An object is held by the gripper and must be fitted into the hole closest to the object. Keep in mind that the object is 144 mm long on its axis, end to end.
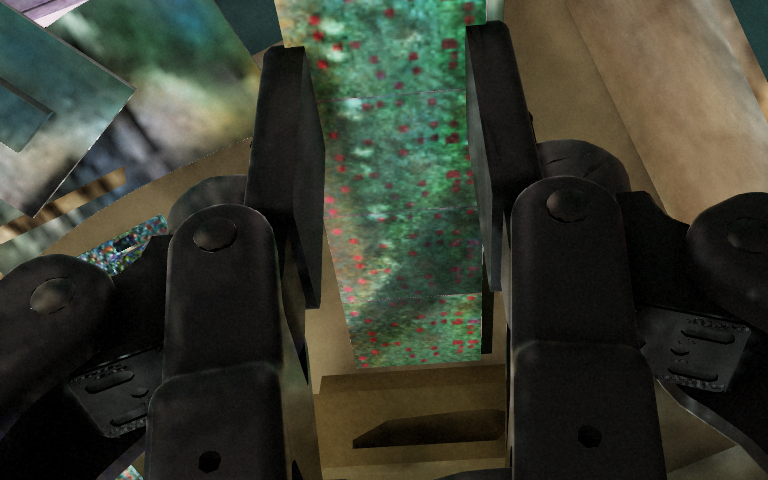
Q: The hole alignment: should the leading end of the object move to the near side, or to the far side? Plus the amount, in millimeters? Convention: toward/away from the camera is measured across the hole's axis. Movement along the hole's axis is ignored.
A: 17.3 mm to the near side
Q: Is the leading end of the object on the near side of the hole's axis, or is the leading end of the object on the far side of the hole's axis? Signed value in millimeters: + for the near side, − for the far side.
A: -17.3
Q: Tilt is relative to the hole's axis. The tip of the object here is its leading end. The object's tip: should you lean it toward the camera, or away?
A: away
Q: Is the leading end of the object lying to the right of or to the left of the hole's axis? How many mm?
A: 0.1 mm left
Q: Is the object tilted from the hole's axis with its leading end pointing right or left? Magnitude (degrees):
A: 0°
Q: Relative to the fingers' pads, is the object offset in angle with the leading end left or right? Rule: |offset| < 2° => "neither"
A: neither
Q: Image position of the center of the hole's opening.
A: [430, 428]
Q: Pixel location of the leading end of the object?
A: [424, 357]
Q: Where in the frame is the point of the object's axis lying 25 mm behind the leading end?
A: [418, 299]
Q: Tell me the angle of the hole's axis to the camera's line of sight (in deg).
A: 23
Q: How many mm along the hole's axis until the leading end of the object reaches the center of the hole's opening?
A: 3.1 mm
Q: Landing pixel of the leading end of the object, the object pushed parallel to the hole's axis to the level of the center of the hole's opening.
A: [424, 363]
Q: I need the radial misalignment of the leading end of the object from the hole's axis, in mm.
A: 17.3
